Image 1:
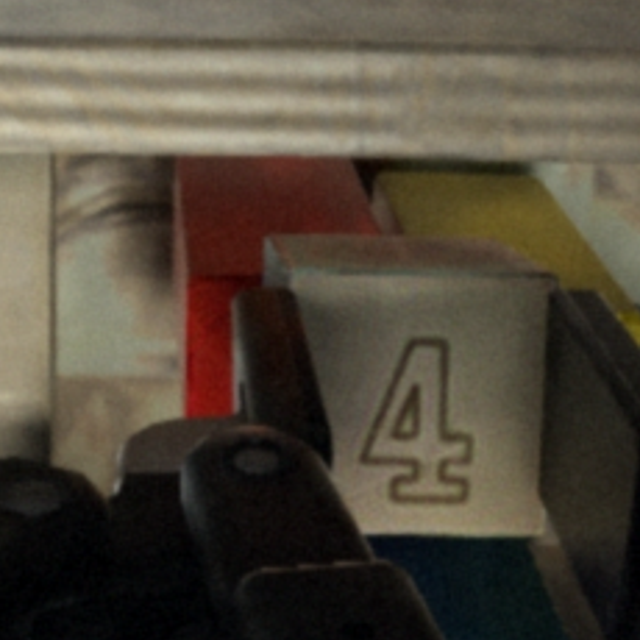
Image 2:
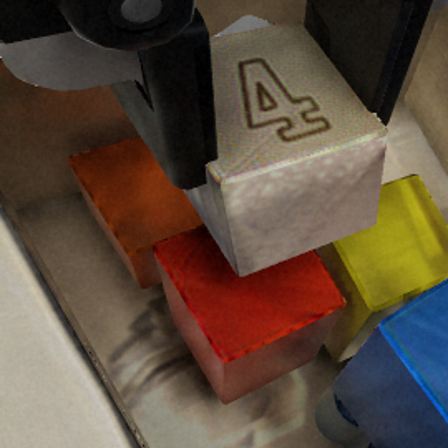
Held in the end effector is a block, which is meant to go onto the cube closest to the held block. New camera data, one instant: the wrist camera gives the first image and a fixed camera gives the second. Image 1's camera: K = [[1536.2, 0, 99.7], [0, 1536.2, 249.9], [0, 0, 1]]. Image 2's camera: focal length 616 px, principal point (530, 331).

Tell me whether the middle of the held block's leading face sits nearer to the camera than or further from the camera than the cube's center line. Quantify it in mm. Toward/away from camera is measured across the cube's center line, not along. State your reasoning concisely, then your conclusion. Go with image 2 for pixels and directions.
Image 2: leading end at (275, 197), cube at (254, 275)
Image 1: leading end at (376, 350), cube at (292, 373)
Let g be the gap along the axis, d the offset away from image 2's camera, and s the offset to the right in image 2
s ≈ 2.1 mm
In image 2 it looks 16.2 mm out along the axis: 0.34 g + 0.94 d - 0.02 s = 16.2
In image 1 it looks -0.7 mm out along the axis: 0.46 g - 0.6 d + 0.66 s = -0.7
Solving: g = 12.2 mm, d = 12.9 mm
Final answer: 12.9 mm further
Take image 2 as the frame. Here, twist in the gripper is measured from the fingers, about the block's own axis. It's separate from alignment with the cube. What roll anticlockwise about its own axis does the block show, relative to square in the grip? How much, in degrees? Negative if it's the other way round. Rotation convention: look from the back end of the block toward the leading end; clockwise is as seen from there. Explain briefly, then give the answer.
Across its leading end, its midline runs from (202, 222) to (341, 175)
Square in the fingers, that would run from (203, 223) to (340, 174)
So it's rolled about 1° clockwise
Final answer: -1
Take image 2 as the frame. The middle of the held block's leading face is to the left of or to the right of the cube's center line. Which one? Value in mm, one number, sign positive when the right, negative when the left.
2.1
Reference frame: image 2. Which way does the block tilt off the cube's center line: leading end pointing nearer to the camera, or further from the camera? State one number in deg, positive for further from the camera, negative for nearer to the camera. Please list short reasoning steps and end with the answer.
If it were straight, the block would be seen about 26° from end-on
It's seen about 38° from end-on
Its back end leans 38 - 26 = 12° further from the camera, so its leading end points nearer to the camera
Final answer: -12
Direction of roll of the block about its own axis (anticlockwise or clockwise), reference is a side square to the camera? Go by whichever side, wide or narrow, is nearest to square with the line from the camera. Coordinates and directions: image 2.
anticlockwise
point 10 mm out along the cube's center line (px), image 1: (300, 408)
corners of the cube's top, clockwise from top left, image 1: (186, 276), (406, 274), (393, 466), (184, 467)
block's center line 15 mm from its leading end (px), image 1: (397, 377)
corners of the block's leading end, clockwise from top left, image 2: (167, 166), (306, 127), (377, 226), (239, 280)
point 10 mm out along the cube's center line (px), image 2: (256, 258)
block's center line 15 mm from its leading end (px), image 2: (271, 145)
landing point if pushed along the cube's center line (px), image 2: (272, 222)
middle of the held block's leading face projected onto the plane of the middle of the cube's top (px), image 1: (362, 310)
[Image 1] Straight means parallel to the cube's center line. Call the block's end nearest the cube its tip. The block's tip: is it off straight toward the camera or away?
Away, by 13°.
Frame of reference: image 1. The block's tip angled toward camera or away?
away
